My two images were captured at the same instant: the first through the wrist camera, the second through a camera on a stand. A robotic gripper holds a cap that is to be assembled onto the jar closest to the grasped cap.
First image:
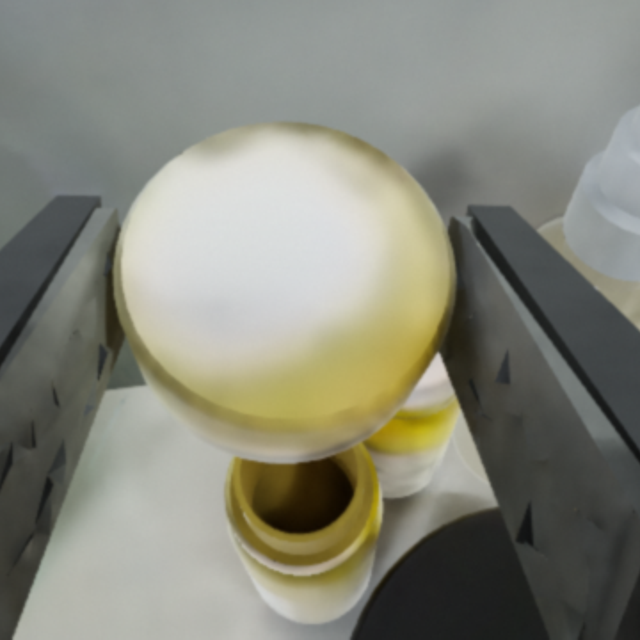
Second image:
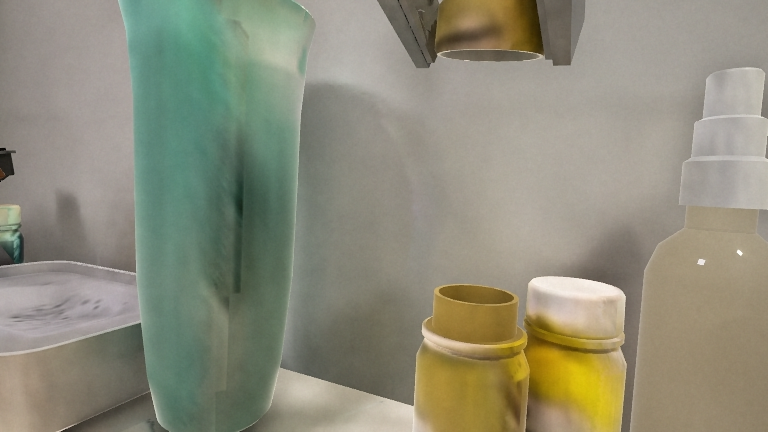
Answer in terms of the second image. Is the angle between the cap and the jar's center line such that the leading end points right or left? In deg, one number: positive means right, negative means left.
-2
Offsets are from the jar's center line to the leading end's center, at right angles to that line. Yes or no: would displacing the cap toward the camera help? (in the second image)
No
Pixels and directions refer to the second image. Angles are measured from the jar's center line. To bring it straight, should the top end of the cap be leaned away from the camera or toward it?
Lean it 10 degrees away from the camera.
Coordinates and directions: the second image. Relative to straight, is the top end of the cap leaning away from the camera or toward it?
It leans 10 degrees toward the camera.
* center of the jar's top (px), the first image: (298, 470)
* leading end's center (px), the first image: (281, 310)
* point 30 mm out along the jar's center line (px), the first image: (290, 411)
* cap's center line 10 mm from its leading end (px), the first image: (284, 272)
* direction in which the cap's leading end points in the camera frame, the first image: [-0.03, 0.49, 0.87]
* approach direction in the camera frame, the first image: [0.06, 0.62, 0.78]
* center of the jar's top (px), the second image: (475, 293)
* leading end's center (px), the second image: (488, 56)
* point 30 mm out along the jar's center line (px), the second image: (481, 199)
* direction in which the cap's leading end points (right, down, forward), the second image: [-0.04, 0.97, 0.25]
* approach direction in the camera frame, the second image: [-0.05, 1.00, 0.07]
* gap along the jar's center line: 71.9 mm
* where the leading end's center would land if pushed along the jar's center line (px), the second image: (473, 298)
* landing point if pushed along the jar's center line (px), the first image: (306, 498)
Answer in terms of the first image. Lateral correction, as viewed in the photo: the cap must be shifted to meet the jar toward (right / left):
Left
